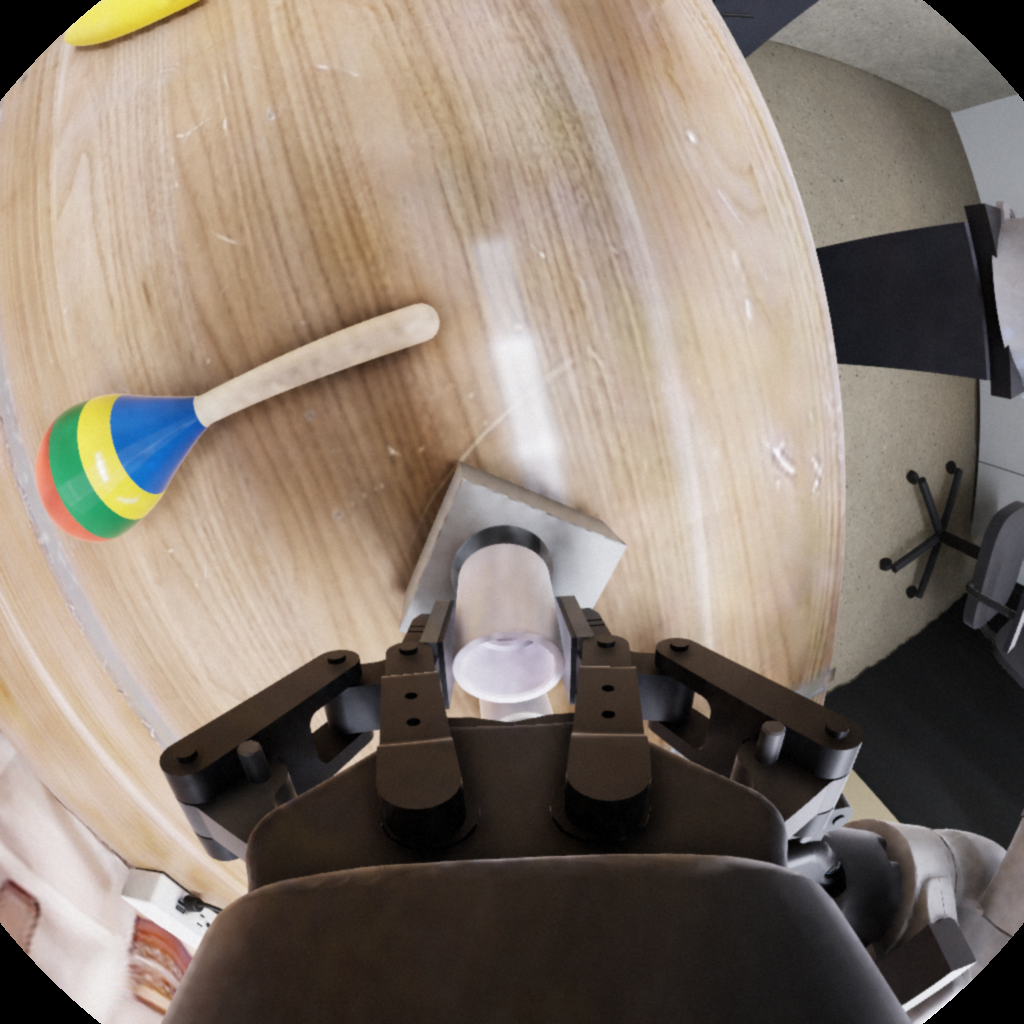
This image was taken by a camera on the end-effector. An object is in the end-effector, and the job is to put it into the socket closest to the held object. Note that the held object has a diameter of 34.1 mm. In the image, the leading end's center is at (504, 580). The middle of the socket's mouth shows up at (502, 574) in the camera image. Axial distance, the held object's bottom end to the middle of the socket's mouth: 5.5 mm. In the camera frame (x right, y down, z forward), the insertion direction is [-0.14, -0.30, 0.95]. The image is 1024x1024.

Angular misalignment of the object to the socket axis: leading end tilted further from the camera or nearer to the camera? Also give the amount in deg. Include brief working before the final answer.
If it were straight, the object would be seen about 27° from end-on
It's seen about 39° from end-on
Its rear end leans 39 - 27 = 12° further from the camera, so its leading end points nearer to the camera
So: Nearer, 12°
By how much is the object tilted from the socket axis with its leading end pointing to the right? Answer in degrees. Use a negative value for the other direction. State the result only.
+8
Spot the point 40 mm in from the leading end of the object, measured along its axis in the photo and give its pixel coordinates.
(508, 661)
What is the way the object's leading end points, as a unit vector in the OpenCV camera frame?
[-0.05, -0.50, 0.87]
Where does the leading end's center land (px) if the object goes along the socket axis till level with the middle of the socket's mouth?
(502, 574)
